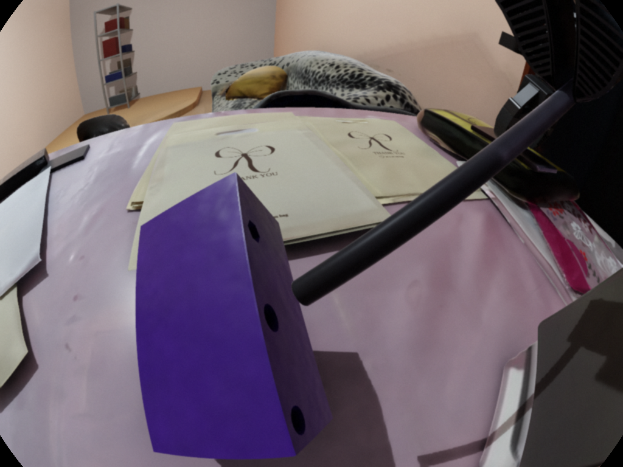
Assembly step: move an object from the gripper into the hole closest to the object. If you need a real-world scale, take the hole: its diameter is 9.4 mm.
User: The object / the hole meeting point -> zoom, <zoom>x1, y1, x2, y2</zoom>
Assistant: <zoom>220, 140, 470, 390</zoom>
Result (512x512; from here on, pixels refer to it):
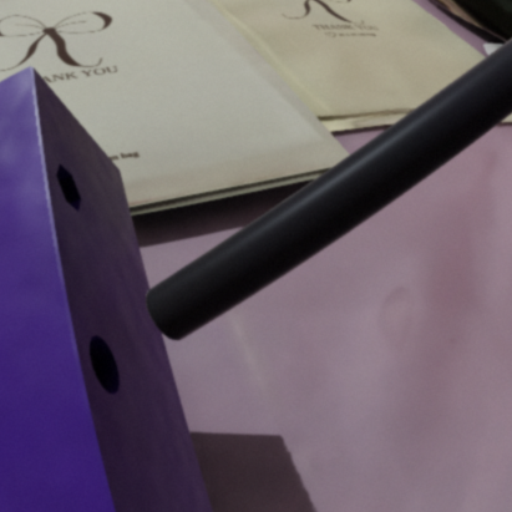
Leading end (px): (159, 317)
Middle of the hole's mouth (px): (104, 364)
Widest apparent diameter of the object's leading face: 59 px
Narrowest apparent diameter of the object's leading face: 20 px
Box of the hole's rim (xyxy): [89, 335, 119, 394]
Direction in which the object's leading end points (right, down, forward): [-0.81, 0.56, 0.16]
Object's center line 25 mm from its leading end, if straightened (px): (338, 249)
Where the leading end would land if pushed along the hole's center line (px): (76, 346)
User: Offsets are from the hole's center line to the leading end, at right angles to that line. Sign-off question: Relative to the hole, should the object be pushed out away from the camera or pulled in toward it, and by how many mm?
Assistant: Out away from the camera, 7.7 mm
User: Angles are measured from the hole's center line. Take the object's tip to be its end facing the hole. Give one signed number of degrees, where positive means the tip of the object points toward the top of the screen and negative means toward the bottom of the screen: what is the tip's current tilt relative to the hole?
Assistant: -11.4
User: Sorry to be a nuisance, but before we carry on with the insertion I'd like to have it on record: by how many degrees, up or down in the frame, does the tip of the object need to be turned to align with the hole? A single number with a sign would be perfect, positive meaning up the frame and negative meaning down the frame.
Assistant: +11.4°
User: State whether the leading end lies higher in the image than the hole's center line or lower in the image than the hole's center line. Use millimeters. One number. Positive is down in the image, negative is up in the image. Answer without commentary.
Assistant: -3.8
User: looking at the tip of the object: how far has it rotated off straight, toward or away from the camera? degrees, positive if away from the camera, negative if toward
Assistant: +5.4°
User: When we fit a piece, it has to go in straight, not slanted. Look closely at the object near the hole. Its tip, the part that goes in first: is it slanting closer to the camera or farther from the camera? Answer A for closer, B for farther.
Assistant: B
